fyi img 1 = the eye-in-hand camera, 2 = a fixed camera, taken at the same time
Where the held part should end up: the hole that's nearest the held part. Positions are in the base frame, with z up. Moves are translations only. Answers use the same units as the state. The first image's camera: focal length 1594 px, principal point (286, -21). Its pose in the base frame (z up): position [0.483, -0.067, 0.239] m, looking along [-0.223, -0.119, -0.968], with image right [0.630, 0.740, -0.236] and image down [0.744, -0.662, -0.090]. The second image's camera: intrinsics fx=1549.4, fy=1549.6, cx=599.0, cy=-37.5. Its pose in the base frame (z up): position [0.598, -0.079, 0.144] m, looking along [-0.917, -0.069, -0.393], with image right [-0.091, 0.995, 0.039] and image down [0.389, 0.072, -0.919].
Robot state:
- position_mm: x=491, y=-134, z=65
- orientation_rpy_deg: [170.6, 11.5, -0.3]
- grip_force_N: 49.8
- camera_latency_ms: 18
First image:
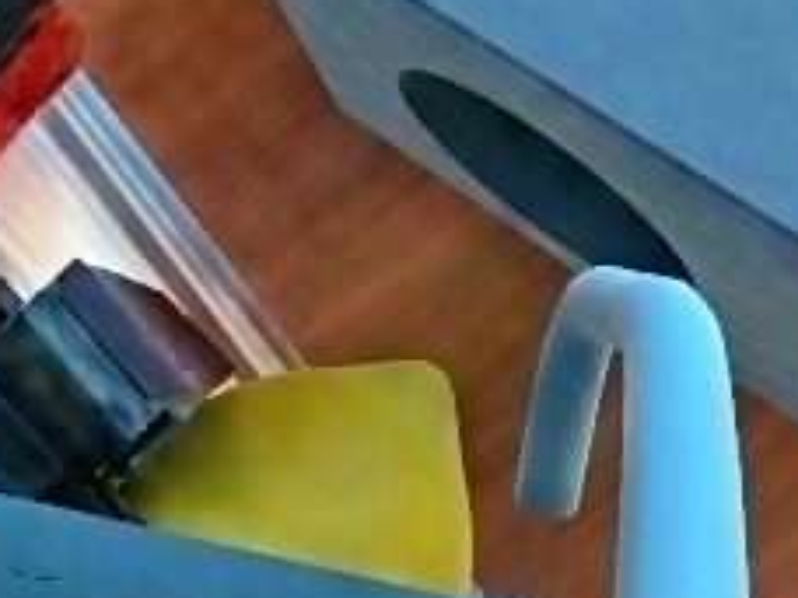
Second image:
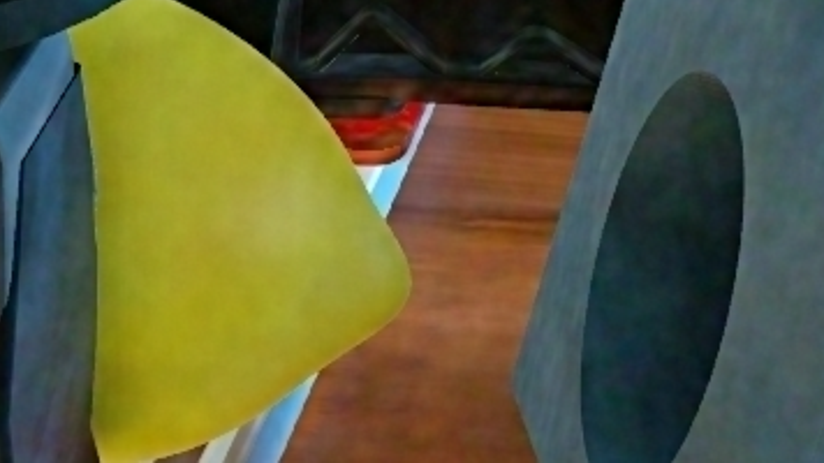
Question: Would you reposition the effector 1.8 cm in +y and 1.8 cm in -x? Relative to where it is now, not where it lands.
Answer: x=-18, y=18, z=0
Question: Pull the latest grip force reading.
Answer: 49.8 N
